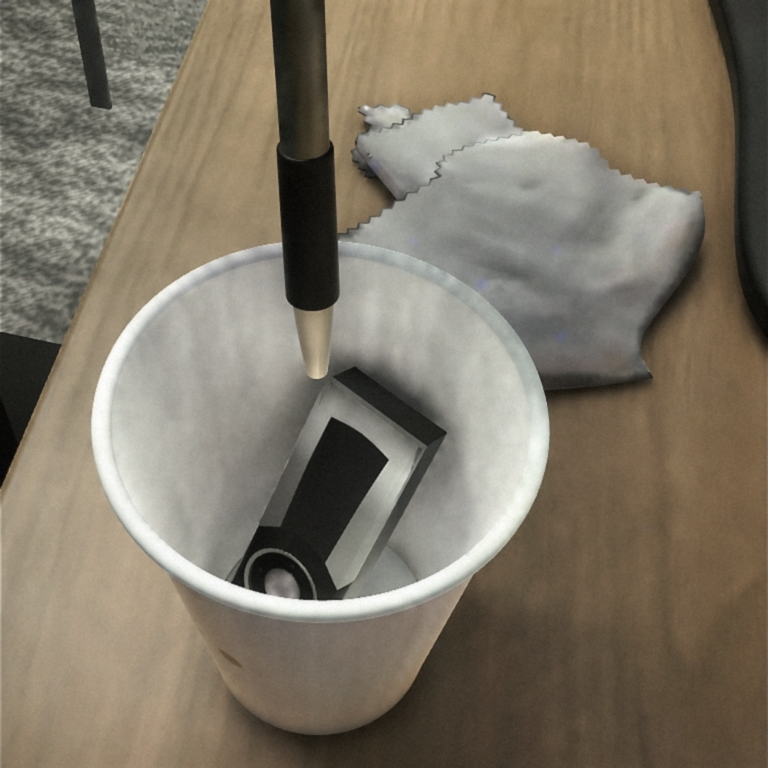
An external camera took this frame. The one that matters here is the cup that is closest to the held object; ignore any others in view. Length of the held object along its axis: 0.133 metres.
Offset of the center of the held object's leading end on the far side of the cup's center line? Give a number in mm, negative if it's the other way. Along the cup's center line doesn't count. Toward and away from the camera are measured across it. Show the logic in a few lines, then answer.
Bottom at [316, 371], cup at [322, 404]
Gap along the axis ≈ 11.6 mm
Pushed straight in, it lands at [316, 406]
Its miss has a component of 2.5 px nearer to the camera
Scale that way ≈ 4.21 px/mm
Offset = 2.5 / 4.21 = 0.6 mm
Final answer: -0.6
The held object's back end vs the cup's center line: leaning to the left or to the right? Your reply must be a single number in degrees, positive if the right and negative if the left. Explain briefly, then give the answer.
Bottom at [316, 371]
50 mm back along its center line: [304, 138]
If it were straight, that would be at [318, 174]
The difference has a component of 14.7 px to the left
At about 6.53 px/mm, that's 14.7 / 6.53 = 2.3 mm
Its back end leans asin(2.3 / 50) = 3° that way, so its bottom points to the right
Final answer: -3
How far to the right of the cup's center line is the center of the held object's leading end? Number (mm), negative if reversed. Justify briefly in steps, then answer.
Bottom at [316, 371], cup at [322, 404]
Gap along the axis ≈ 11.6 mm
Pushed straight in, it lands at [316, 406]
Its miss has a component of 6.1 px to the left
Scale that way ≈ 5.12 px/mm
Offset = 6.1 / 5.12 = 1.2 mm
Final answer: -1.2
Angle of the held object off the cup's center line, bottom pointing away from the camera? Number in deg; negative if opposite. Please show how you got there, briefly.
If it were straight, the held object would be seen about 36° from end-on
It's seen about 47° from end-on
Its back end leans 47 - 36 = 11° further from the camera, so its bottom points nearer to the camera
Final answer: -11
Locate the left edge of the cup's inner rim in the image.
[107, 401]
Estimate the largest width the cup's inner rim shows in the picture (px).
423 px
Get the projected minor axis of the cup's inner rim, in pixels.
349 px
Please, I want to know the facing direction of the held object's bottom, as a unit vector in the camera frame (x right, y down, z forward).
[0.00, 0.72, 0.69]
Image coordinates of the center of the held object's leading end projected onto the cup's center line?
[323, 369]
